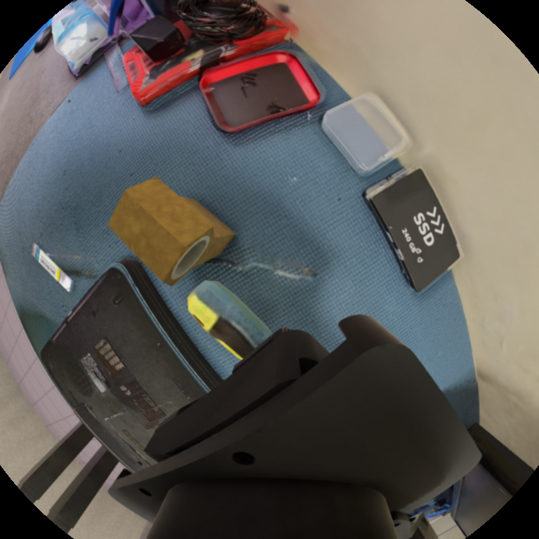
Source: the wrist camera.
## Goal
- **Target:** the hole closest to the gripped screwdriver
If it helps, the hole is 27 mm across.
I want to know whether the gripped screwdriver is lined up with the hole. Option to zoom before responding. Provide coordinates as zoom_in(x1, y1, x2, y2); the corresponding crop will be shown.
zoom_in(110, 200, 320, 410)
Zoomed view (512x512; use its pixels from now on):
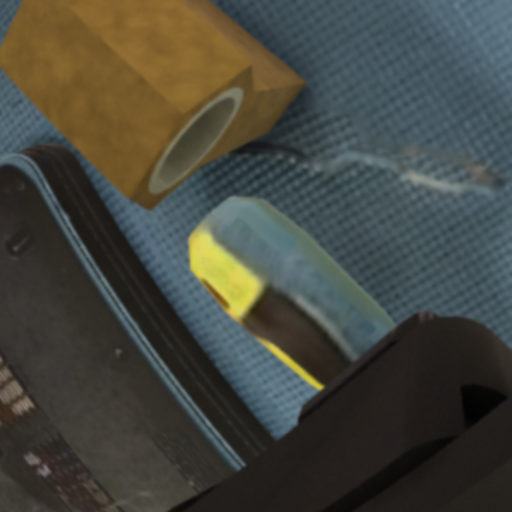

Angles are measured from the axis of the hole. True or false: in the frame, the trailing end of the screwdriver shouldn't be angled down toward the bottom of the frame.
True

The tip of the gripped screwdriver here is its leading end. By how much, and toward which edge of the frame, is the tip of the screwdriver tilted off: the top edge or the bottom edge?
4° toward the top edge

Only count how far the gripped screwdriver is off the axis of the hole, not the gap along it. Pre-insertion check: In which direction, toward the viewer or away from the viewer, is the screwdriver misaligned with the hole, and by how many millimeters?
Toward the viewer, 5.2 mm

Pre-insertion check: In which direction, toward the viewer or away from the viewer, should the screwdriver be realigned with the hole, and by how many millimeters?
Away from the viewer, 5.2 mm

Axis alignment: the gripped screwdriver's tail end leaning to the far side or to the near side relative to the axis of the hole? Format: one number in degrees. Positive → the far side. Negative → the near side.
1

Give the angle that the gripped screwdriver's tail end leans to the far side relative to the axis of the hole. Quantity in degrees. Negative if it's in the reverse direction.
1
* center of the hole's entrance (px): [197, 141]
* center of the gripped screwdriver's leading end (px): [207, 215]
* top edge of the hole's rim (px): [235, 98]
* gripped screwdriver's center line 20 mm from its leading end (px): [272, 278]
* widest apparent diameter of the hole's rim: 113 px
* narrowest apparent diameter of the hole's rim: 28 px
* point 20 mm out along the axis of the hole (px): [260, 197]
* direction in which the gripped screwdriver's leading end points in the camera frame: [-0.72, -0.69, -0.04]
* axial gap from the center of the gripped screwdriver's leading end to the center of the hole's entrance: 14.1 mm
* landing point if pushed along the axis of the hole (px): [161, 173]
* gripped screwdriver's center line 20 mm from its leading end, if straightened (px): [276, 274]
